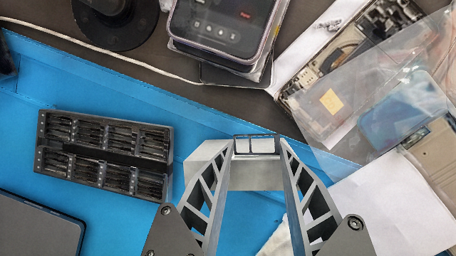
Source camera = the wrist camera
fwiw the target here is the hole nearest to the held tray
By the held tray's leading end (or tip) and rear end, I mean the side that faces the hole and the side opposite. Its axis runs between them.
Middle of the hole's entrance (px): (257, 156)
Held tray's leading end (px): (257, 155)
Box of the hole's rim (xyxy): [233, 154, 282, 158]
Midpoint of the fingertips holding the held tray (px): (256, 142)
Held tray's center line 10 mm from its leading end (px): (256, 140)
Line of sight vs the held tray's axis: 89°
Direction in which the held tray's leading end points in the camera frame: [0.02, 0.99, -0.10]
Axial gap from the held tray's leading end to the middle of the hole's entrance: 6 mm
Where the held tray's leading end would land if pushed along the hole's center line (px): (257, 164)
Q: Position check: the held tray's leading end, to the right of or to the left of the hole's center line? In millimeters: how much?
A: 0 mm
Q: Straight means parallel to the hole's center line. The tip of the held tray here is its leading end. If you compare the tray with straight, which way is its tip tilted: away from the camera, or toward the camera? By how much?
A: Toward the camera, 14 degrees
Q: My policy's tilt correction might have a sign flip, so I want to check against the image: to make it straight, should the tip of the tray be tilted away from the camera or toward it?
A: The tip should be tilted away from the camera.
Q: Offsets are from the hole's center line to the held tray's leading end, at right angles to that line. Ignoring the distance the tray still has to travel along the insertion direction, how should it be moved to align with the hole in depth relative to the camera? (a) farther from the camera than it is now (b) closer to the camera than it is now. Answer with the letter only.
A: a
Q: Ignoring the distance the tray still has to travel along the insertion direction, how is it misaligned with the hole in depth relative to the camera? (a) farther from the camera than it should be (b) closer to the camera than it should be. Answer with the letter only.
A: b
